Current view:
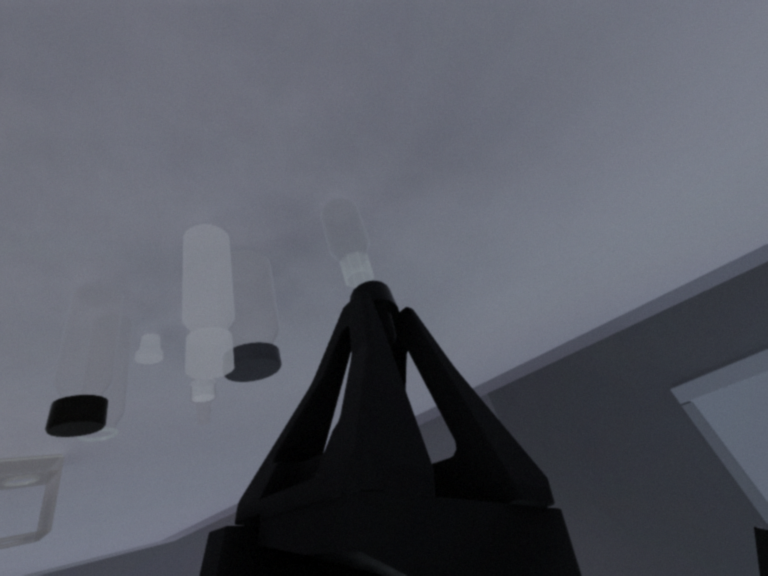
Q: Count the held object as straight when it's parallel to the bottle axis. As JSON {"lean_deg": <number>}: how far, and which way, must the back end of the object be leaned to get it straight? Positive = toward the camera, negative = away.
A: {"lean_deg": -21}
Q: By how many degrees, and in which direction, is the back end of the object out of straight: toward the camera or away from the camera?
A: 21°, toward the camera
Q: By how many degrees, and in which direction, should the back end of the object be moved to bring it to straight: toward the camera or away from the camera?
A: 21°, away from the camera
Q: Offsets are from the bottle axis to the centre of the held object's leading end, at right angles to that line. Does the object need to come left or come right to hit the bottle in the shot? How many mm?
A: Left, 2.3 mm
